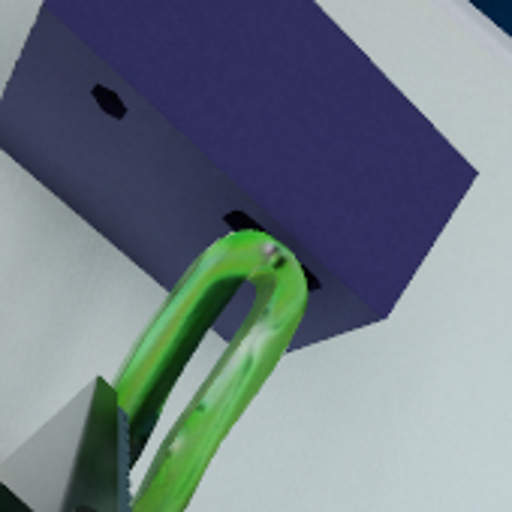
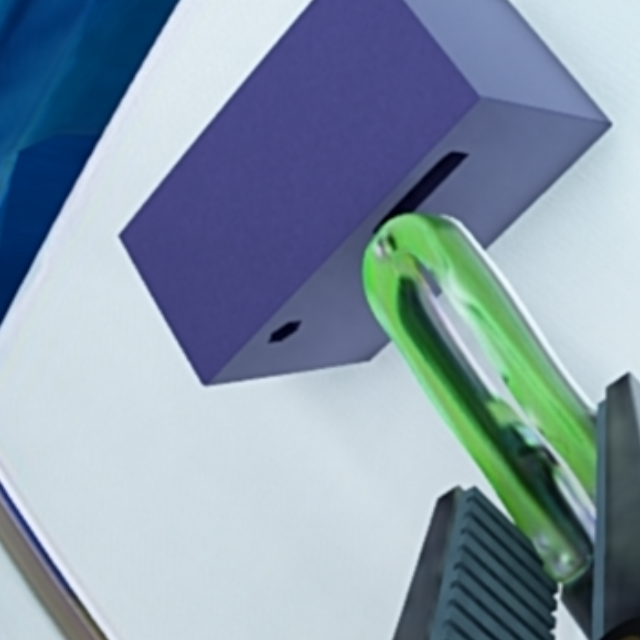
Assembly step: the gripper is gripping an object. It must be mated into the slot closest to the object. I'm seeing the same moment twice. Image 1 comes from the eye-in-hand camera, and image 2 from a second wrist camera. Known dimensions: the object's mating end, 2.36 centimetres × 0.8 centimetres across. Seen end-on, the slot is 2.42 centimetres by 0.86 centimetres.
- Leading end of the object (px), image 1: (275, 249)
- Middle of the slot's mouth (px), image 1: (273, 251)
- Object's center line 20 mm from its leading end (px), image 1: (222, 329)
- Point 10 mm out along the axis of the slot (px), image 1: (247, 289)
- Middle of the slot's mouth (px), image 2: (418, 194)
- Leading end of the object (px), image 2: (389, 229)
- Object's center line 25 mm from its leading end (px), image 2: (464, 340)
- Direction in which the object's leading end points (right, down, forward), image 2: [-0.54, -0.71, 0.45]
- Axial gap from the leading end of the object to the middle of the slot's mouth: 6.3 mm
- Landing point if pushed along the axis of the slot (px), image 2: (371, 203)
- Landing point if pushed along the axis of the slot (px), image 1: (292, 224)
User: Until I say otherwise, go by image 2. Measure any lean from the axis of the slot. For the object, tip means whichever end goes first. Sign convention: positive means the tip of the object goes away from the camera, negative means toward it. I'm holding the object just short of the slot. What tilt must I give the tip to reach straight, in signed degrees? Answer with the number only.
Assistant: -3
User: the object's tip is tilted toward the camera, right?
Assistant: no
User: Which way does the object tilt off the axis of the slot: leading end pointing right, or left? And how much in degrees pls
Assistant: 1 degree right
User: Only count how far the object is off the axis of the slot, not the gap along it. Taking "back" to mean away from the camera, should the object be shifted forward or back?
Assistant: back
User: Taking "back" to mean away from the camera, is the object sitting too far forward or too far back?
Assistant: too far forward
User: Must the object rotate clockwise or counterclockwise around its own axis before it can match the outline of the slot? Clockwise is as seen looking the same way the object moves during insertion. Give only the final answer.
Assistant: Clockwise
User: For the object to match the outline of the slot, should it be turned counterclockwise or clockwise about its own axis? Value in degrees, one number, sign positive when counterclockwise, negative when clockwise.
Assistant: -4
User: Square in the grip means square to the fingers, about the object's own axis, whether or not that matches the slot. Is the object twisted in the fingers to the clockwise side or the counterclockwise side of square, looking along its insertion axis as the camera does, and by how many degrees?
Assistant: the counterclockwise side, 10 degrees
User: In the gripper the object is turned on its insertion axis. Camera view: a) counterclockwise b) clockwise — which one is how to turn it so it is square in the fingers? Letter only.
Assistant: b
